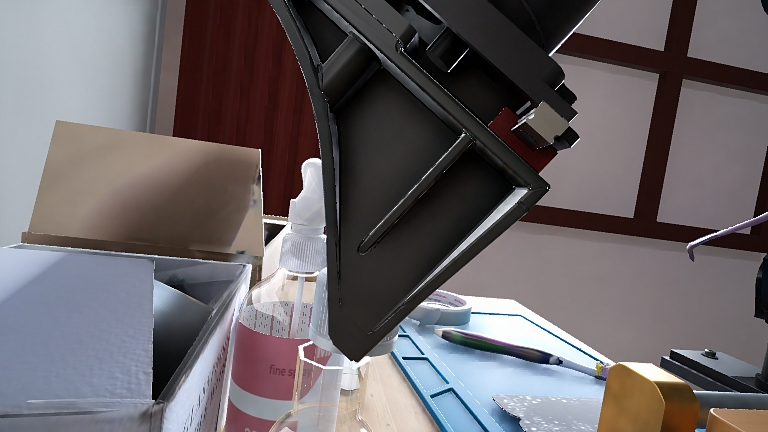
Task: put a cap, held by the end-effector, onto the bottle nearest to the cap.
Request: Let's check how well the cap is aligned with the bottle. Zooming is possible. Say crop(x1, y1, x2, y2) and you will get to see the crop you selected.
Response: crop(230, 222, 440, 432)
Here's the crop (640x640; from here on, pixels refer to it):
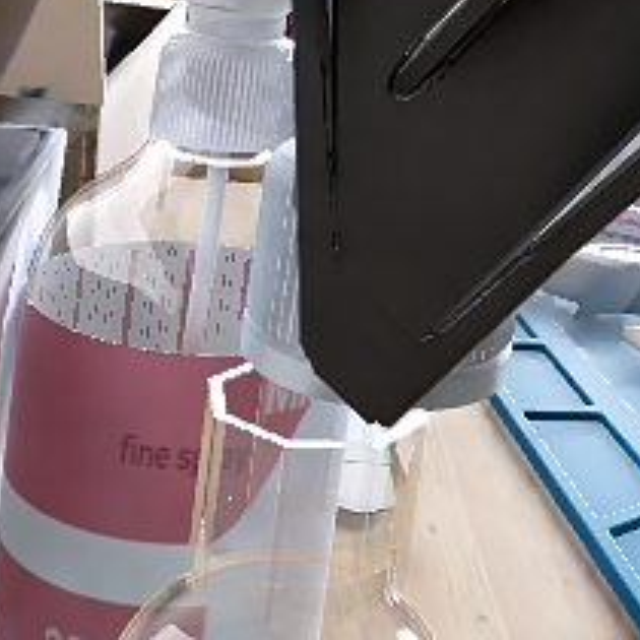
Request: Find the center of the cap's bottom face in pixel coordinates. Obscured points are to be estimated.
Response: (374, 355)
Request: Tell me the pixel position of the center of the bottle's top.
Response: (316, 398)
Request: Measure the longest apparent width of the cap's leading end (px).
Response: 268 px
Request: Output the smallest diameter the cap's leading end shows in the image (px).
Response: 99 px
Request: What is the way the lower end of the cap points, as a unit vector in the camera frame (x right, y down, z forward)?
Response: [-0.14, 0.99, 0.07]
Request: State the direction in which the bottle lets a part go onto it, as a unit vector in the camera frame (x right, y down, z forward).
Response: [-0.14, 0.99, 0.07]
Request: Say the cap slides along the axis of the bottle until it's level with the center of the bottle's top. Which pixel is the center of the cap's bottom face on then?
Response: (368, 403)
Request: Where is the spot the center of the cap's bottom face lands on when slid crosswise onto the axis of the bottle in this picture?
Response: (322, 350)
